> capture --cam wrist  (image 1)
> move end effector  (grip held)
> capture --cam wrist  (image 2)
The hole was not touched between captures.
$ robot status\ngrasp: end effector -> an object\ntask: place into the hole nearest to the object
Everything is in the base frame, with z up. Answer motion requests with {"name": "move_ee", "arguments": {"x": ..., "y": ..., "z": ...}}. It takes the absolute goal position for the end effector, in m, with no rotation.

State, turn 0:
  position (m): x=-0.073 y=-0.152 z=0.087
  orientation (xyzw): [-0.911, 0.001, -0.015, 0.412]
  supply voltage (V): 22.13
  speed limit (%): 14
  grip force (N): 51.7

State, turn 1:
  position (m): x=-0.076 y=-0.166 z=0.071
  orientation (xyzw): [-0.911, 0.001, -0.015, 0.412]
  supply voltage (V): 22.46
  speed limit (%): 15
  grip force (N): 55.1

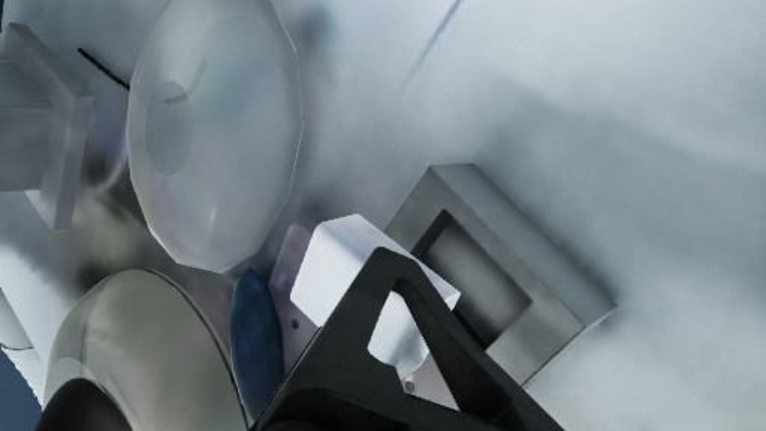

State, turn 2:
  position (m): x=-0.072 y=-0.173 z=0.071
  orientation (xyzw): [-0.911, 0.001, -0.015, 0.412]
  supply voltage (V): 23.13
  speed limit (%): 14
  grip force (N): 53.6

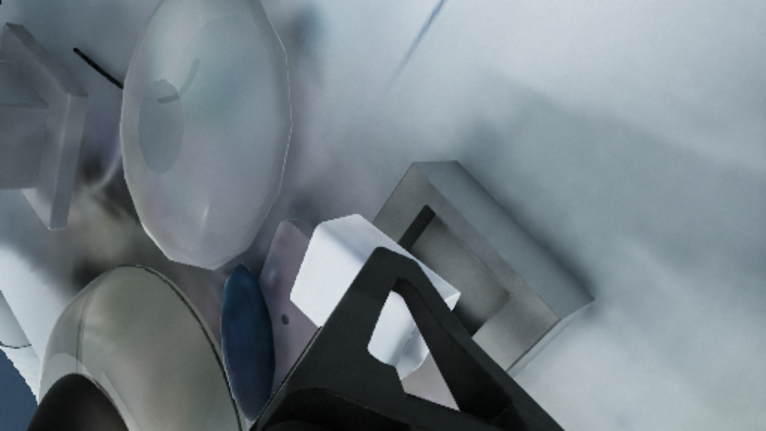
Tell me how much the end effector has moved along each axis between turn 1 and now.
x=0.004 y=-0.007 z=0.000
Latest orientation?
[-0.911, 0.001, -0.015, 0.412]
